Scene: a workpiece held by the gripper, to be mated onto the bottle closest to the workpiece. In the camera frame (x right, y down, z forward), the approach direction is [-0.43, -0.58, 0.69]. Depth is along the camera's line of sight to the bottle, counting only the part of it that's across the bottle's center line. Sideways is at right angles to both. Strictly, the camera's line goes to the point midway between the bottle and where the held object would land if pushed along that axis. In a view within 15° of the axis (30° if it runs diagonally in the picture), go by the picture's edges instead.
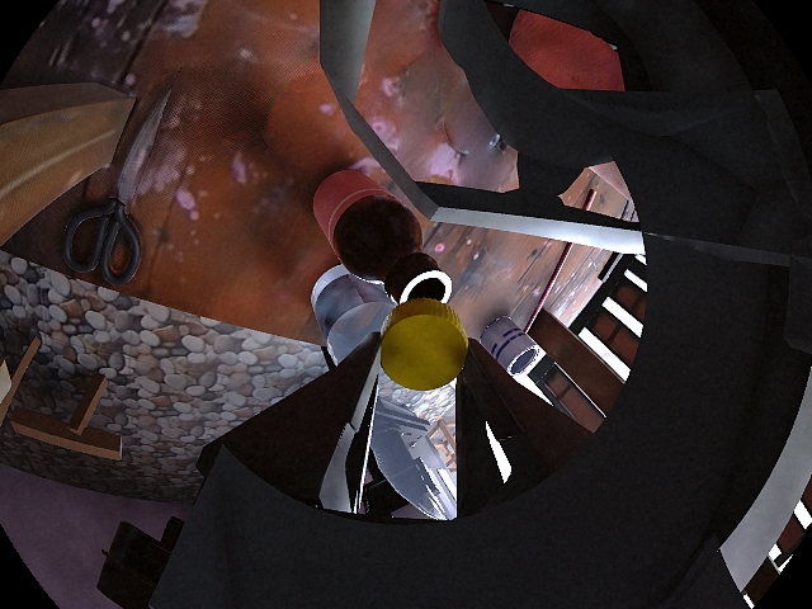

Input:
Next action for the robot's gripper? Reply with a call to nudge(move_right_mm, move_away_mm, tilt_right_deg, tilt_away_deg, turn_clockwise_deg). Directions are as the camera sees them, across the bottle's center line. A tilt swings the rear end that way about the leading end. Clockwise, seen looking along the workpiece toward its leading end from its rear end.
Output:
nudge(11.3, 6.4, 11, 31, 0)
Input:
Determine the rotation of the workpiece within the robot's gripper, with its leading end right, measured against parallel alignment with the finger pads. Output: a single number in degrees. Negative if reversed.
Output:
0
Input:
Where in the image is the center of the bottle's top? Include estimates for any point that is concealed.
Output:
(426, 296)
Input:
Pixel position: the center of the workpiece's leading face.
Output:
(422, 337)
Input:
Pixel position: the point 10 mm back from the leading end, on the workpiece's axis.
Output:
(423, 349)
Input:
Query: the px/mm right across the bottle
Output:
2.3
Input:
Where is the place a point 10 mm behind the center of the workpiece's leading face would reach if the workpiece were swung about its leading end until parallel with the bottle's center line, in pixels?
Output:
(435, 355)
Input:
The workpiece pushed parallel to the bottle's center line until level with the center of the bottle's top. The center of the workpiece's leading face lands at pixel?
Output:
(399, 304)
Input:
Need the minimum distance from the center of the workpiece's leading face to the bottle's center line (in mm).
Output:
13.0
